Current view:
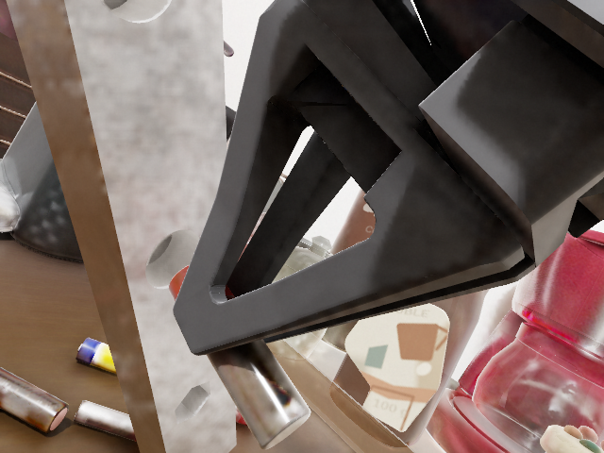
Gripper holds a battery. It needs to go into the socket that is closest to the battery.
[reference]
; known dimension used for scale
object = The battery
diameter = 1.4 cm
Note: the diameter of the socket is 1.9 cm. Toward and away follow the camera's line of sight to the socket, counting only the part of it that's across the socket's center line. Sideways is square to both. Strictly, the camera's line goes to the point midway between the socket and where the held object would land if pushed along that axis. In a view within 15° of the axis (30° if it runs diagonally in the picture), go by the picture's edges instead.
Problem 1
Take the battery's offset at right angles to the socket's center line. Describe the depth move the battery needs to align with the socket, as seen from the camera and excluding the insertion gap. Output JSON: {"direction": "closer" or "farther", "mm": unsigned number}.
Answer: {"direction": "closer", "mm": 2}

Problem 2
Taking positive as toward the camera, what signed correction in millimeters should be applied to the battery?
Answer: +2 mm

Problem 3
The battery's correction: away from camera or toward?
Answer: Toward the camera.

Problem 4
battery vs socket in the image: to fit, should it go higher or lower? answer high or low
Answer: high

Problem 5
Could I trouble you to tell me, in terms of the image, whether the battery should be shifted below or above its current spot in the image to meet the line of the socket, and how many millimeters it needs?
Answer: Above, 1 mm

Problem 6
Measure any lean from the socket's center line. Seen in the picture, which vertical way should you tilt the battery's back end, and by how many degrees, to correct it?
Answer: Up, 18°

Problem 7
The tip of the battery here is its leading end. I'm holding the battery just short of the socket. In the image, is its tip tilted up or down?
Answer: Up

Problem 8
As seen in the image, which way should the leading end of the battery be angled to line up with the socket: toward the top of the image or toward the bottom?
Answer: bottom
